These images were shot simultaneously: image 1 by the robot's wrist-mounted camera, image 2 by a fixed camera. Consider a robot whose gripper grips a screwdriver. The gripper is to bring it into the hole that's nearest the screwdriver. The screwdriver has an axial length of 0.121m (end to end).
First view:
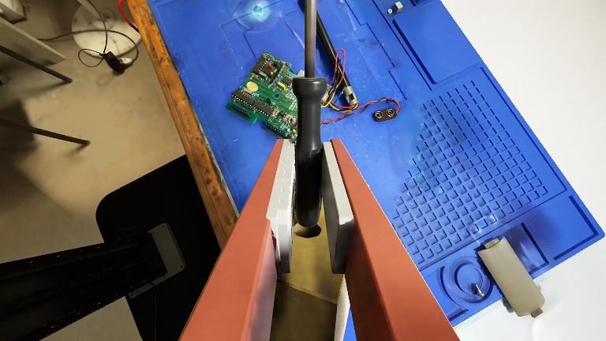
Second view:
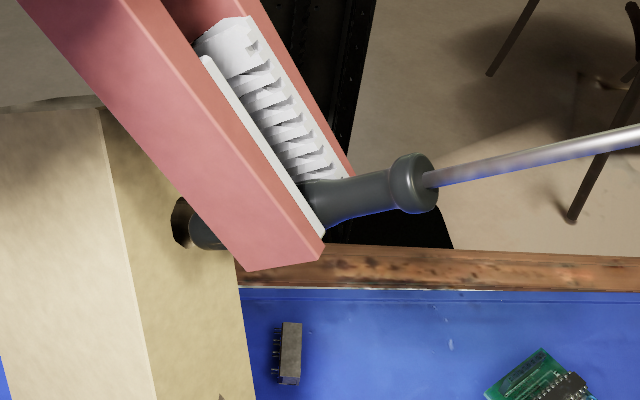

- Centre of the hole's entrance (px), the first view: (306, 229)
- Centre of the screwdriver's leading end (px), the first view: (307, 221)
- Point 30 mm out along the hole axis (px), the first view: (309, 163)
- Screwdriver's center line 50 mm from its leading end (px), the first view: (309, 107)
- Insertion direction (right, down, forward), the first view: [-0.02, 0.96, 0.28]
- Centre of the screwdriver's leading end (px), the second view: (200, 230)
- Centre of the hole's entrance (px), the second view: (189, 220)
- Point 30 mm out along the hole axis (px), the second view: (301, 226)
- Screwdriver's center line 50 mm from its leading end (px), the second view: (383, 190)
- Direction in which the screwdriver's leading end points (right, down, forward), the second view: [-0.79, 0.18, 0.59]
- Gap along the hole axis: 2.1 mm
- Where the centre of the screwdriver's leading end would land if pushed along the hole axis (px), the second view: (193, 230)
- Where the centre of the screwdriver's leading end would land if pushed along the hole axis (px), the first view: (307, 226)
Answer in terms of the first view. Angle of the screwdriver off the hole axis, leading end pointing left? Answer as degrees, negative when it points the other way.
-0.7
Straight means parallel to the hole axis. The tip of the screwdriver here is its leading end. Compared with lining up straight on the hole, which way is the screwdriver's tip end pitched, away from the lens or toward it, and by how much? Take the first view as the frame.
Away from the lens, 13.7°
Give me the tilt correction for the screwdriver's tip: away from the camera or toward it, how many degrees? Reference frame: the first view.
Toward the camera, 13.7°
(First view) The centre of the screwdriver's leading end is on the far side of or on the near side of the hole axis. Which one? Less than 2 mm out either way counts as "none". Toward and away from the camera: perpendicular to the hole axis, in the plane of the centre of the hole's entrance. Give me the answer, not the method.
Far side
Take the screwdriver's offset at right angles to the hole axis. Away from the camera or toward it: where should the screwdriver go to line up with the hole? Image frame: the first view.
Toward it
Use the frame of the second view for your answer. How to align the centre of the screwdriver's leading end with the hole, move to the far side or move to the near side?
Near side
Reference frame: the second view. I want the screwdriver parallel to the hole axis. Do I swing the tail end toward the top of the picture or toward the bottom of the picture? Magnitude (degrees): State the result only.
Down, 10.9 degrees
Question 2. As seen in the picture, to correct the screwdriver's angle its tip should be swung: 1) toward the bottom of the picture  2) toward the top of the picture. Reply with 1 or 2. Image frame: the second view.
2
